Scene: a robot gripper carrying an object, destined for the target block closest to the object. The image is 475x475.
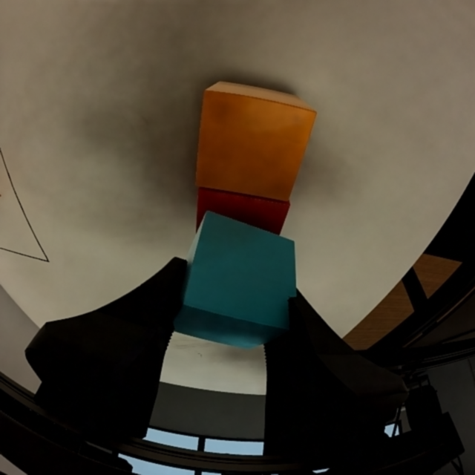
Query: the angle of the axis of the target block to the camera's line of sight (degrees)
41

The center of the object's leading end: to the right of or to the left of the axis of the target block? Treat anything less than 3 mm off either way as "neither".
neither

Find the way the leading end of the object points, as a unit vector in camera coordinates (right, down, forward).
[0.11, -0.78, 0.62]

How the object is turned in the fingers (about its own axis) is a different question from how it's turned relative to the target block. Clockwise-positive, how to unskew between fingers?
-10°

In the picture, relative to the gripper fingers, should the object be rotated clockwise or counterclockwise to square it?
It should be rotated counterclockwise.

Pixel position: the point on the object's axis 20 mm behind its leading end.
(229,288)

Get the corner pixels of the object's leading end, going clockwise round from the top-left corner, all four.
(206,209), (295,240), (255,279), (185,258)

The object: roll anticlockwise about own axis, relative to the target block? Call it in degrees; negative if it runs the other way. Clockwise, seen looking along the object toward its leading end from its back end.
-14

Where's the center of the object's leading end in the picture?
(235,250)

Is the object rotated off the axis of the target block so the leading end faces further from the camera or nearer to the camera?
nearer

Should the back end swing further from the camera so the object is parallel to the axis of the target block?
no

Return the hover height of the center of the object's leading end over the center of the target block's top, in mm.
5.8

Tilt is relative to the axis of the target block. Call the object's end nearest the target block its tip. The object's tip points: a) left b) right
b

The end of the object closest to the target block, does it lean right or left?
It leans right.

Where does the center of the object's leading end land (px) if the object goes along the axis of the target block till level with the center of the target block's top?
(236,241)

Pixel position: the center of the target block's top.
(237,232)

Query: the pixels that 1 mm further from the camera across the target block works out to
1.6

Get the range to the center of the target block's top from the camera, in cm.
11.2 cm

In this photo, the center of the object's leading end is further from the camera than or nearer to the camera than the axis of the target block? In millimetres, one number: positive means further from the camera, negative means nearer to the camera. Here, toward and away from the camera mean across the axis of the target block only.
6.3
